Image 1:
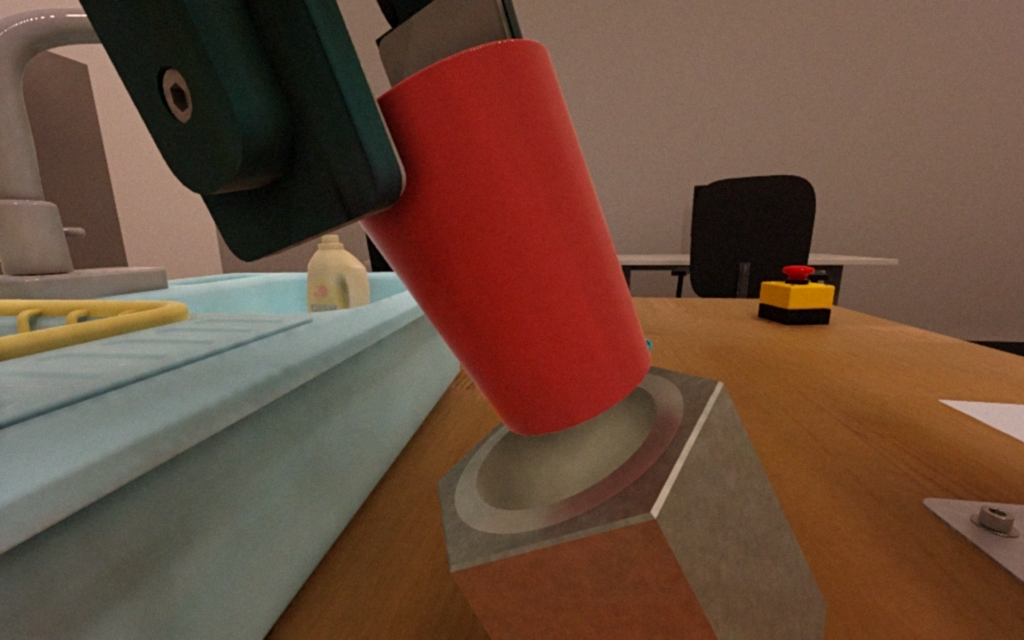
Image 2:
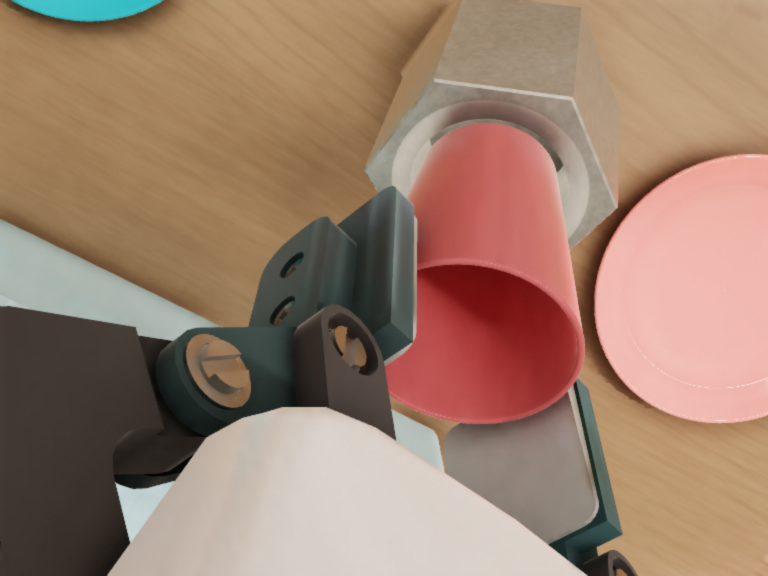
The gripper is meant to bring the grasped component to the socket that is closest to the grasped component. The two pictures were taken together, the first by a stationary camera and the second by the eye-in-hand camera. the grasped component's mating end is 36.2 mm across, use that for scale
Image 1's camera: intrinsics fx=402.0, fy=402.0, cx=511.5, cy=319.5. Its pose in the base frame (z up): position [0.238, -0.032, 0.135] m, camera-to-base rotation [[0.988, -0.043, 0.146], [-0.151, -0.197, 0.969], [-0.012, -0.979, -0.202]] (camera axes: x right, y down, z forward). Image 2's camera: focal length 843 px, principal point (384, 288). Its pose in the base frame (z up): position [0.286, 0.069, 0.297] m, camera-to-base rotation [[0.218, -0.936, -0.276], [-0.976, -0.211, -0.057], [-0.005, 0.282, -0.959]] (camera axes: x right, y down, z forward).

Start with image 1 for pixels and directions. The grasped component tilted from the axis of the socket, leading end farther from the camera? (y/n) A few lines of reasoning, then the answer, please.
Leading end at (574, 384)
50 mm back along its center line: (448, 141)
If it were straight, that would be at (449, 146)
The difference has a component of 4.5 px closer to the camera
At about 1.85 px/mm, that's 4.5 / 1.85 = 2.4 mm
Its rear end leans asin(2.4 / 50) = 3° that way, so its leading end points farther from the camera
Final answer: yes
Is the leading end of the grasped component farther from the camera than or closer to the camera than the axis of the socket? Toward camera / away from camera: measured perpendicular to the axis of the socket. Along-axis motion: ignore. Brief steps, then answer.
Image 1: leading end at (574, 384), socket at (561, 437)
Image 2: leading end at (487, 182), socket at (487, 189)
Let g be the gap along the axis, d the offset away from image 1's camera, and s the offset to the right in image 1
s ≈ 6.9 mm
In image 1 it looks 7.4 mm out along the axis: 0.9 g + 0.43 d - 0.02 s = 7.4
In image 2 it looks -0.4 mm across the axis (right is positive): -0.99 d + 0.16 s = -0.4
Solving: g = 7.6 mm, d = 1.5 mm
Final answer: farther
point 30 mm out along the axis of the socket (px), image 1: (488, 301)
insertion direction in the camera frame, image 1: [0.47, 0.87, 0.14]
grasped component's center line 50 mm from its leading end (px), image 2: (467, 336)
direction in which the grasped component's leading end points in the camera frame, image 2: [0.16, -0.66, 0.74]
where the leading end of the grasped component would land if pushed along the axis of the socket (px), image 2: (491, 164)
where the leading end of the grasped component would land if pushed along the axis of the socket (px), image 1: (591, 417)
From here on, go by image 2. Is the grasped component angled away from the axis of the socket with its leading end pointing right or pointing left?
left
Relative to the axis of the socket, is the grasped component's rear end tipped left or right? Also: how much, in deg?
right, 3°
